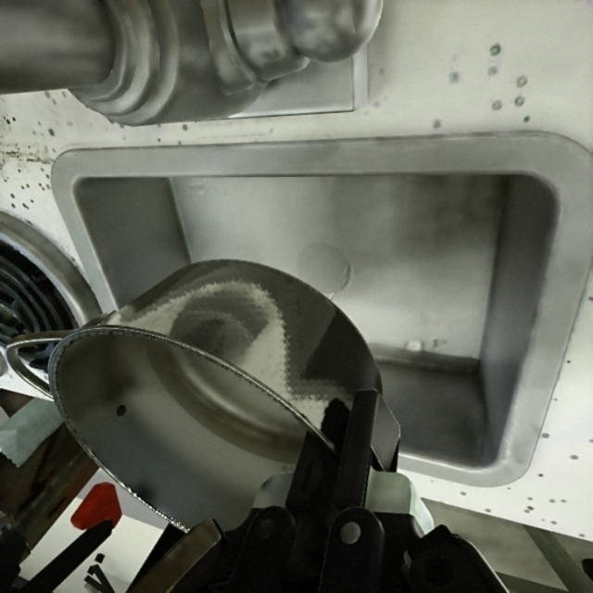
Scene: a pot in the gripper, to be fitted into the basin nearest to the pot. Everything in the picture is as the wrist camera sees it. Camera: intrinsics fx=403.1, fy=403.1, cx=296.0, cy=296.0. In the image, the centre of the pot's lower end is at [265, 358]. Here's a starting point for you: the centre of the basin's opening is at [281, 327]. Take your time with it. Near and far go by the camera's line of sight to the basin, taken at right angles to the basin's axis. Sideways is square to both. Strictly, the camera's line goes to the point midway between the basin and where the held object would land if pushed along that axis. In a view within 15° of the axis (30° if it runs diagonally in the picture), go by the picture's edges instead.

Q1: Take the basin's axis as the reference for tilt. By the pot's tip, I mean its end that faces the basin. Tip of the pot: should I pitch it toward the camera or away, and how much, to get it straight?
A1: Away, 3°
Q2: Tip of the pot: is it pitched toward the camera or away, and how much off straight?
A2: Toward, 3°
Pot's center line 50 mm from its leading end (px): [210, 443]
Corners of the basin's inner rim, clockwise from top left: [63, 176], [571, 172], [496, 476], [152, 397]
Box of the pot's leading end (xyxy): [173, 263, 370, 431]
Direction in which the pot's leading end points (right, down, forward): [0.37, -0.55, 0.75]
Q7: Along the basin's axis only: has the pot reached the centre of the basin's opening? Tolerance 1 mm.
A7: No
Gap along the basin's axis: 24 mm
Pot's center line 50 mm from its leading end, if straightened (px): [211, 441]
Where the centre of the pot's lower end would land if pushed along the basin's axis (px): [283, 328]
